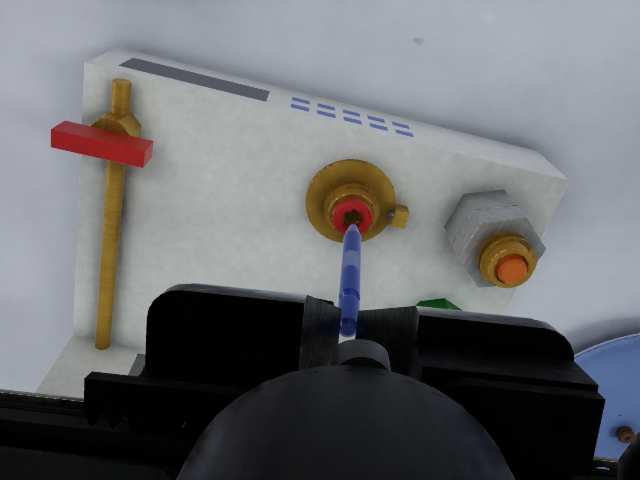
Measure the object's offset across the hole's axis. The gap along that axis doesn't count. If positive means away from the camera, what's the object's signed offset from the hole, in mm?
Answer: +2.4 mm

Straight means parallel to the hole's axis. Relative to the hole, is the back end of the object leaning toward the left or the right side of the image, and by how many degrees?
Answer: Toward the left side, 4.2 degrees

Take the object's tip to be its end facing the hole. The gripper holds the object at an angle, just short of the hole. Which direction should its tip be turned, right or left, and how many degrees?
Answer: Left, 4.2 degrees

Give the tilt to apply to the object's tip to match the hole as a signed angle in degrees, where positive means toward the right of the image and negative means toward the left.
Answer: -4.2°
